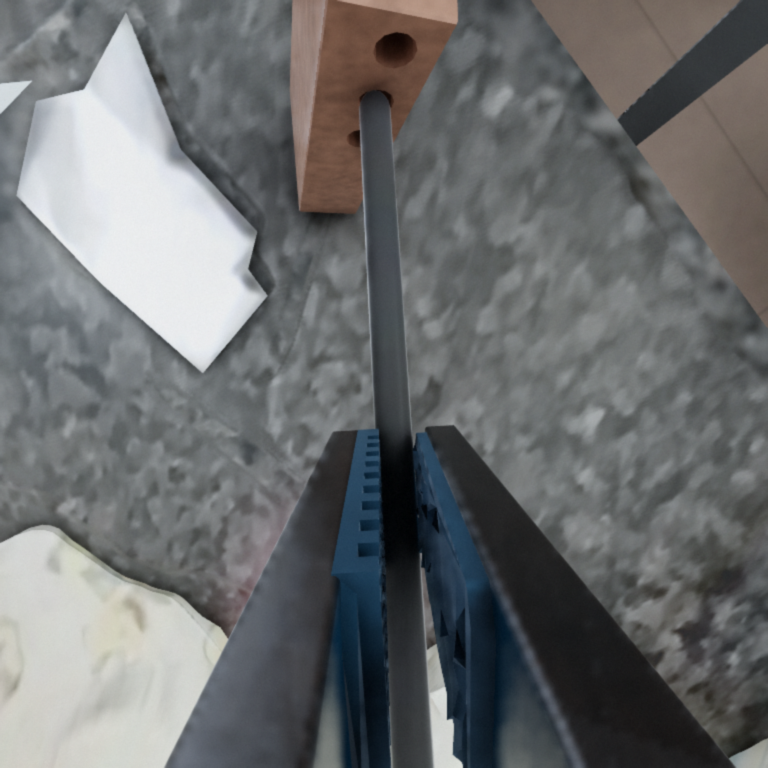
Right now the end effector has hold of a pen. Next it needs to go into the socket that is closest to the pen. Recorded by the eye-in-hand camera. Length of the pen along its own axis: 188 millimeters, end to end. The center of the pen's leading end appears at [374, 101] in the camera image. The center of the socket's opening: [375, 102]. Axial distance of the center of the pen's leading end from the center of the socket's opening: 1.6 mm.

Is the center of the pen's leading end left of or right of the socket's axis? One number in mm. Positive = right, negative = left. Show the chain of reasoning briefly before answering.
Leading end at [374, 101], socket at [375, 102]
Gap along the axis ≈ 1.6 mm
Pushed straight in, it lands at [373, 94]
Its miss has a component of 1.6 px left
Scale that way ≈ 4.08 px/mm
Offset = 1.6 / 4.08 = 0.4 mm
Answer: -0.4

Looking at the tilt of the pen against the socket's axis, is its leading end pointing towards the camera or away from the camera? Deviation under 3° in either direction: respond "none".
away

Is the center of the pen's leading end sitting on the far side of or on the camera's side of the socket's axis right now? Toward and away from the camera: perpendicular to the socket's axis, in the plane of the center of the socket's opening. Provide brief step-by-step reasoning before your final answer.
Leading end at [374, 101], socket at [375, 102]
Gap along the axis ≈ 1.6 mm
Pushed straight in, it lands at [373, 94]
Its miss has a component of 8.0 px towards the camera
Scale that way ≈ 2.79 px/mm
Offset = 8.0 / 2.79 = 2.9 mm
Answer: camera's side
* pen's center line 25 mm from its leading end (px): [379, 194]
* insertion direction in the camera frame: [-0.06, -0.99, -0.11]
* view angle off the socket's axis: 58°
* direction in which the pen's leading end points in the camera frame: [-0.05, -0.98, 0.18]
